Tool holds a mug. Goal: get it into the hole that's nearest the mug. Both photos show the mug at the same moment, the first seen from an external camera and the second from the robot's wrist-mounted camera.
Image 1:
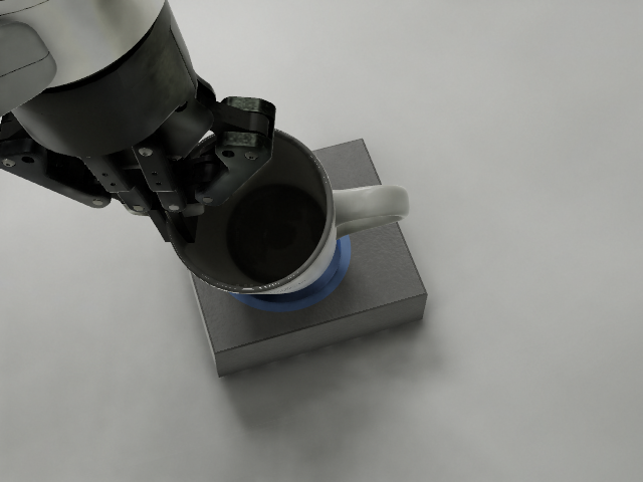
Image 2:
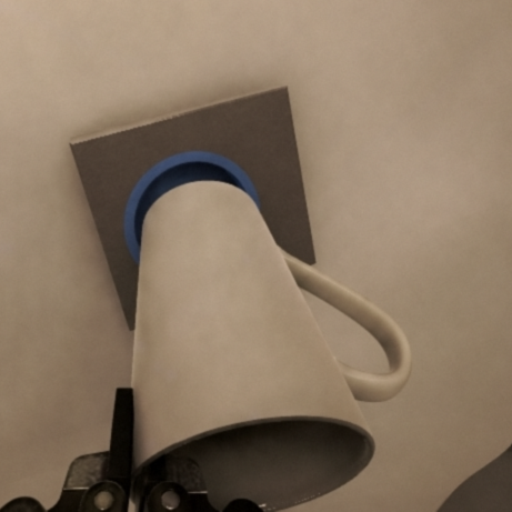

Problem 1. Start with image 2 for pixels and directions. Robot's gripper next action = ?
Swing the mug's rear end 7° right and 24° up in the image, pivoting on its leading end. Then slide it straight in.
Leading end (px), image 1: (280, 237)
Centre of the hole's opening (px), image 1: (280, 249)
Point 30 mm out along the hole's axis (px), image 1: (279, 224)
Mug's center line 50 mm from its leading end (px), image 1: (269, 227)
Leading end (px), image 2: (201, 228)
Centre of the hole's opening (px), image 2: (195, 221)
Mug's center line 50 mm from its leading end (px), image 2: (215, 295)
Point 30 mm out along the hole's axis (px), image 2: (209, 236)
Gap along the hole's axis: 14.8 mm
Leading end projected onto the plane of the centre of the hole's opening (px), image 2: (195, 221)
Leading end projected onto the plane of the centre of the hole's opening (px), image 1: (280, 249)
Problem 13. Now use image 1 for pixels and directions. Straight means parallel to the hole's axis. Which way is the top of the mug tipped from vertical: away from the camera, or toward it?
toward
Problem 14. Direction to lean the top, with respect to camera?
Away from the camera.
